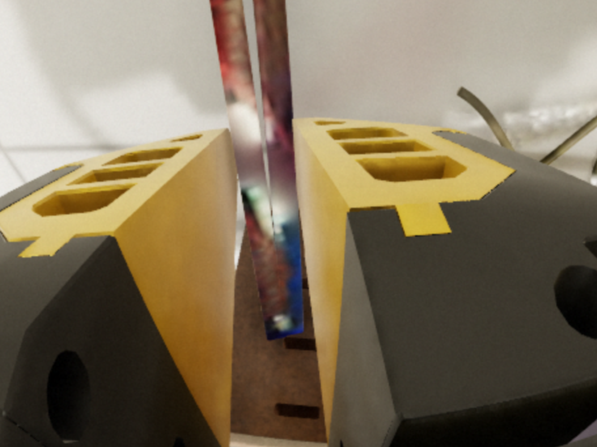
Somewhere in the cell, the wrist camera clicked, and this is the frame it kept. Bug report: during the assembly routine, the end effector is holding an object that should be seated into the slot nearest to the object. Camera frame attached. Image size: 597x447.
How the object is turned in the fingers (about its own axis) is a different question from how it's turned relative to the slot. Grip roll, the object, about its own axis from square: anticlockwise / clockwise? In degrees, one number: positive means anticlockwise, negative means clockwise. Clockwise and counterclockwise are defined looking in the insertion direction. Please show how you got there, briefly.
Across its leading end, its midline runs from [266, 337] to [303, 330]
Square in the fingers, that would run from [265, 335] to [304, 332]
So it's rolled about 10° anticlockwise
Answer: +10
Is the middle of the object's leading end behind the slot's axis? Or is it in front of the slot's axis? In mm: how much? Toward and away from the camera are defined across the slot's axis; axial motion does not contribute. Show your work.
Leading end at [284, 333], slot at [305, 344]
Gap along the axis ≈ 4.7 mm
Pushed straight in, it lands at [285, 339]
Its miss has a component of 6.9 px away from the viewer
Scale that way ≈ 3.07 px/mm
Offset = 6.9 / 3.07 = 2.2 mm
Answer: 2.2 mm behind
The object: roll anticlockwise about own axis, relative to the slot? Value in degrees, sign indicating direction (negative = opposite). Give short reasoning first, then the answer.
Across its leading end, its midline runs from [266, 337] to [303, 330]
Matched to the slot, that would run from [266, 332] to [303, 334]
So it's rolled about 19° anticlockwise
Answer: +19
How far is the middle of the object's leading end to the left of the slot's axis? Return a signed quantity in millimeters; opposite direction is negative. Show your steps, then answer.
Leading end at [284, 333], slot at [305, 344]
Gap along the axis ≈ 4.7 mm
Pushed straight in, it lands at [285, 339]
Its miss has a component of 18.6 px to the left
Scale that way ≈ 3.34 px/mm
Offset = 18.6 / 3.34 = 5.6 mm
Answer: +5.6
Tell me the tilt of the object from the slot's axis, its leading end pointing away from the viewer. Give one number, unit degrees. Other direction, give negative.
-19
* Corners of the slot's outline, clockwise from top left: [284, 336], [327, 340], [326, 351], [282, 348]
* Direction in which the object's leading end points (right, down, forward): [0.10, 0.83, 0.55]
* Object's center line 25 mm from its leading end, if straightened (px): [278, 295]
